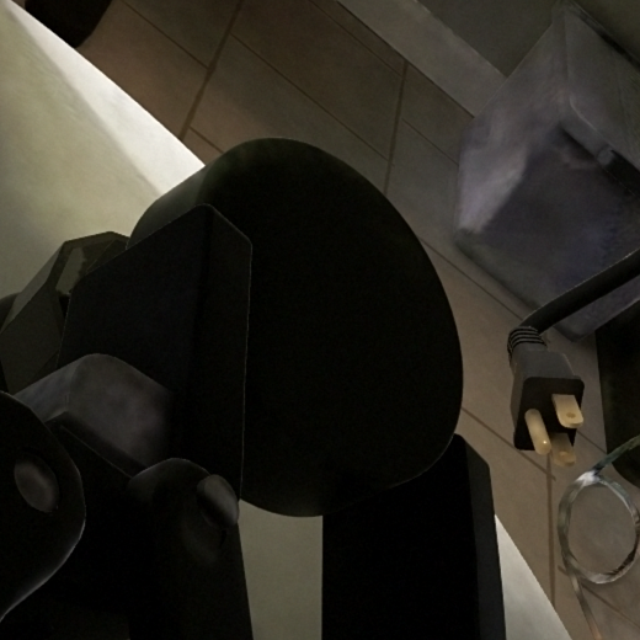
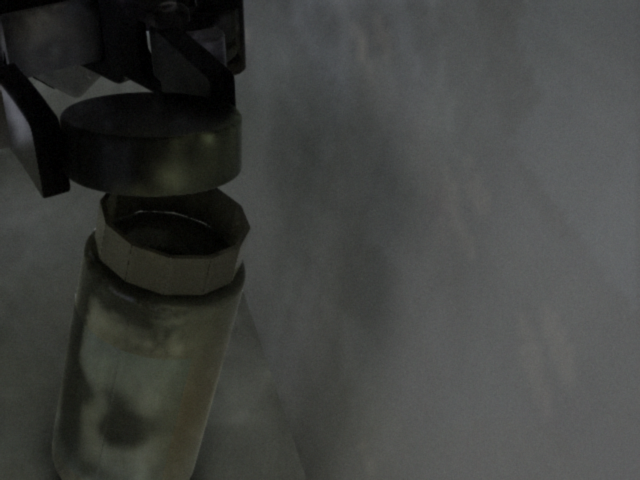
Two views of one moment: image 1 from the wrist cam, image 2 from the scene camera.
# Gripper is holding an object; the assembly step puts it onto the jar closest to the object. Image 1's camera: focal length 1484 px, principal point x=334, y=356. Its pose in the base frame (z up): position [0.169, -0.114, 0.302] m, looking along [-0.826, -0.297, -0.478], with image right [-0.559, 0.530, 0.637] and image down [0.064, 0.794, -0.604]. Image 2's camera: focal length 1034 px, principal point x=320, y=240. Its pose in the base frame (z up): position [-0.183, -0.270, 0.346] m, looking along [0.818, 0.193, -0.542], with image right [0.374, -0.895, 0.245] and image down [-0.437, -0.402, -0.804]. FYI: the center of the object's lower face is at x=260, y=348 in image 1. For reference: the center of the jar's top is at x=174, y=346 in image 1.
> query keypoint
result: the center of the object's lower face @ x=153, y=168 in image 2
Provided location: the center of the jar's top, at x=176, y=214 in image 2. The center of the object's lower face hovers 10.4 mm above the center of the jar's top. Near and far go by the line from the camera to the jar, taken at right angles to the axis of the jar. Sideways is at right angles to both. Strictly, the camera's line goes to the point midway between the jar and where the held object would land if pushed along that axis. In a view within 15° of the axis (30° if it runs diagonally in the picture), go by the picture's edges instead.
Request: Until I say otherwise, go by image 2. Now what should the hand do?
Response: Tilt the object's back end 11° right and 12° toward the camera, pivoting on its leading end. Move the object 7.8 mm right and 2.8 mm toward the camera. Then push it straight on.
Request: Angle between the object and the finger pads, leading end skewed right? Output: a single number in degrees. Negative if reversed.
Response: -8
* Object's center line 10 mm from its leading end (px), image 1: x=315, y=317
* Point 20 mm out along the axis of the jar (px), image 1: x=271, y=246
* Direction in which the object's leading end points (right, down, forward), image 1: [-0.69, 0.36, 0.63]
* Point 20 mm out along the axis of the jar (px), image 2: x=190, y=147
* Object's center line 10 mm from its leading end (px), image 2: x=152, y=130
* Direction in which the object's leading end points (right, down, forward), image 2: [-0.04, 0.93, 0.38]
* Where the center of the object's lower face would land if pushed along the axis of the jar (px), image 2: x=147, y=202
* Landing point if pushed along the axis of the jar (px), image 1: x=210, y=397
